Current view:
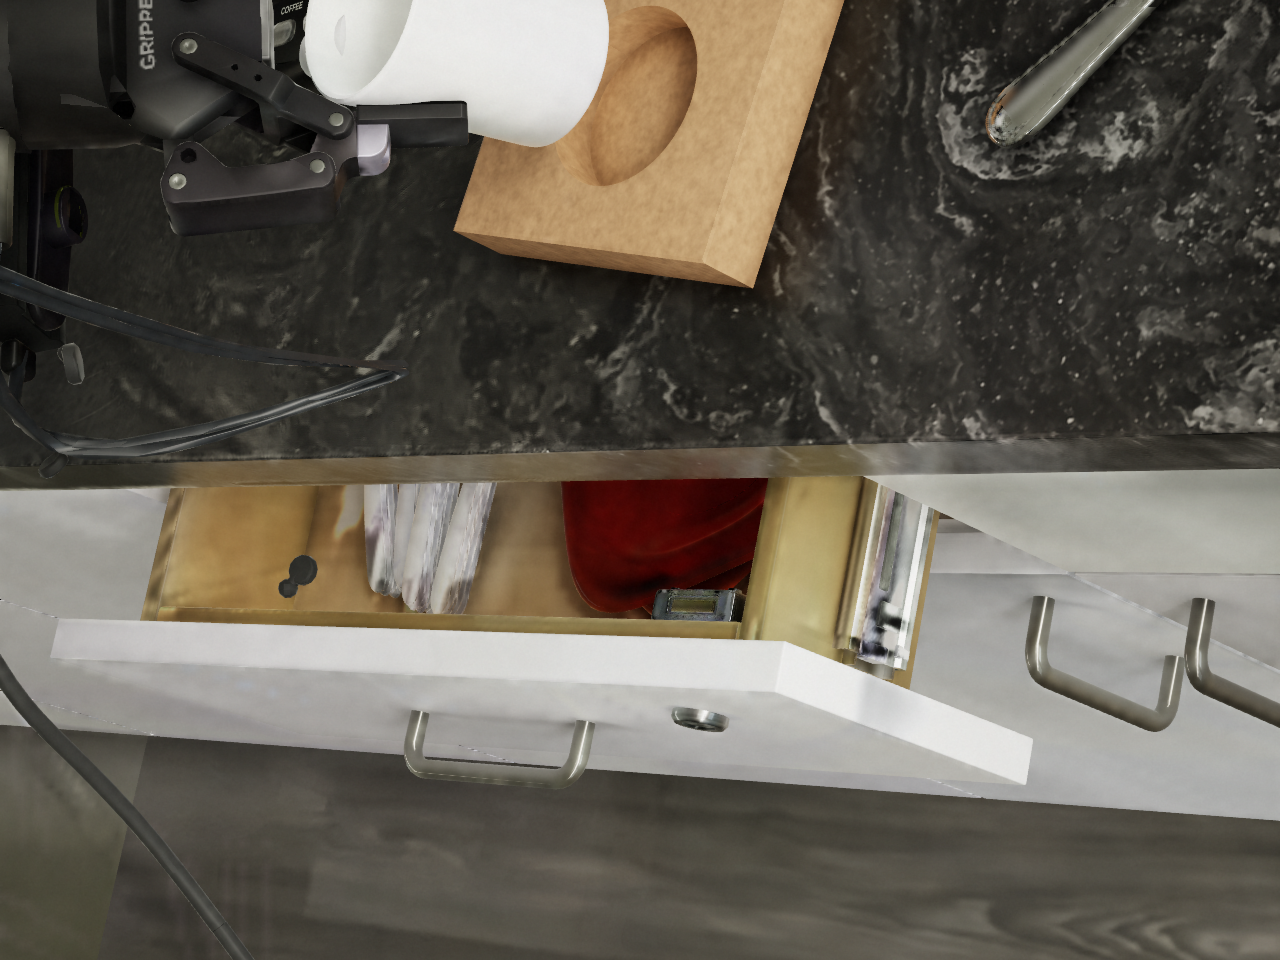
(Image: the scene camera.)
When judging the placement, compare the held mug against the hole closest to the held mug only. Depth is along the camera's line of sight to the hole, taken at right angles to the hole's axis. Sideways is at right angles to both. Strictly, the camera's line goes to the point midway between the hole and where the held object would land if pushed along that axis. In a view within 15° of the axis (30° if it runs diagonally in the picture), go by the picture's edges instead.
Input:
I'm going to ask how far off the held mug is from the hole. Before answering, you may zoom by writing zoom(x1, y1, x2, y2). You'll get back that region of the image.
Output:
zoom(250, 0, 830, 580)
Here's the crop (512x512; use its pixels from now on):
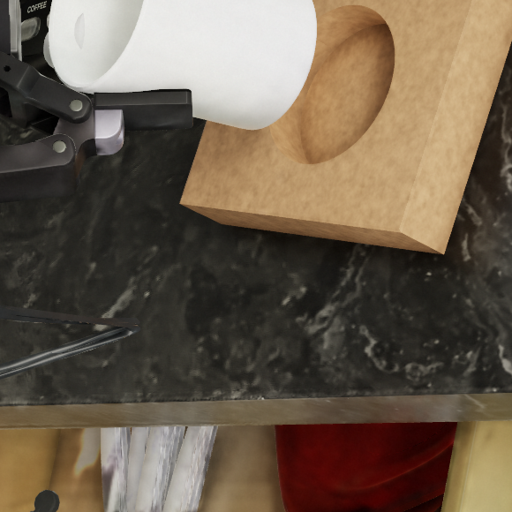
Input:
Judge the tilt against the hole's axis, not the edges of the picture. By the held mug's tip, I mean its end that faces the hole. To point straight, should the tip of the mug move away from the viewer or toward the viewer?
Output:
away
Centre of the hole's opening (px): (330, 84)
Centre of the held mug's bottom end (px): (271, 54)
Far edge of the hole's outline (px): (283, 57)
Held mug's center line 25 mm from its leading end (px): (221, 38)
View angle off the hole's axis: 50°
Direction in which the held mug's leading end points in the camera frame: [0.78, 0.17, 0.60]
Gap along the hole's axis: 36 mm
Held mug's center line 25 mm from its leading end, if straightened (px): (228, 30)
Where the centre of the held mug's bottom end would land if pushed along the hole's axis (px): (329, 86)
